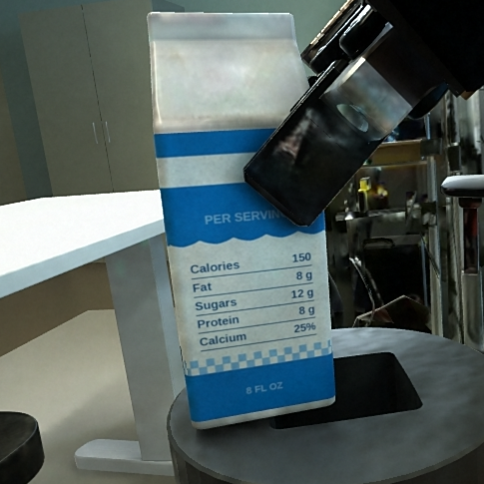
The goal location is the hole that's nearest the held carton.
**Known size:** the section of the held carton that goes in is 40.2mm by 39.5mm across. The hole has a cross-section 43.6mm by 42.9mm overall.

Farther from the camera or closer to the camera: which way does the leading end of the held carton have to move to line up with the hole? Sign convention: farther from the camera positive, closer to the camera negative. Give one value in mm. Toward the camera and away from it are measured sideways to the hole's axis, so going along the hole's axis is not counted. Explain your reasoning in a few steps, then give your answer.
Bottom at [258, 389], hole at [339, 385]
Gap along the axis ≈ 2.8 mm
Pushed straight in, it lands at [259, 397]
Its miss has a component of 1.7 px closer to the camera
Scale that way ≈ 1.47 px/mm
Offset = 1.7 / 1.47 = 1.2 mm
=> 1.2

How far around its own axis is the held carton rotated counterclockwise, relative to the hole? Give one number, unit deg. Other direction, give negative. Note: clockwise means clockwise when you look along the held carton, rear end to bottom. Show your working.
Across its bottom, its midline runs from [191, 401] to [322, 378]
Matched to the hole, that would run from [191, 397] to [323, 382]
So it's rolled about 8° counterclockwise
=> 8

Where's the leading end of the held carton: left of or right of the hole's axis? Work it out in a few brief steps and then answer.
Bottom at [258, 389], hole at [339, 385]
Gap along the axis ≈ 2.8 mm
Pushed straight in, it lands at [259, 397]
Its miss has a component of 80.2 px left
Scale that way ≈ 3.31 px/mm
Offset = 80.2 / 3.31 = 24.2 mm
=> Left

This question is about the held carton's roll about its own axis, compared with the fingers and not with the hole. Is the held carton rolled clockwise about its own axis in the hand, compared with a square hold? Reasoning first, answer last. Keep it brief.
Across its bottom, its midline runs from [191, 401] to [322, 378]
Square in the fingers, that would run from [191, 399] to [322, 380]
So it's rolled about 4° counterclockwise
=> No

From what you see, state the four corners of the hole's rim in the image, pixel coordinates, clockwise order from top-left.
[268, 366], [393, 350], [426, 408], [268, 431]

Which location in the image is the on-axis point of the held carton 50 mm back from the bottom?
[242, 225]

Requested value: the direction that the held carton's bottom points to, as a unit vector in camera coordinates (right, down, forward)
[0.05, 0.97, 0.22]

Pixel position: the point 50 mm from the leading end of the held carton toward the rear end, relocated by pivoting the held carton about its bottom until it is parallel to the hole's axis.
[238, 225]

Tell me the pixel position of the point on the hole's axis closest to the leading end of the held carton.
[338, 377]
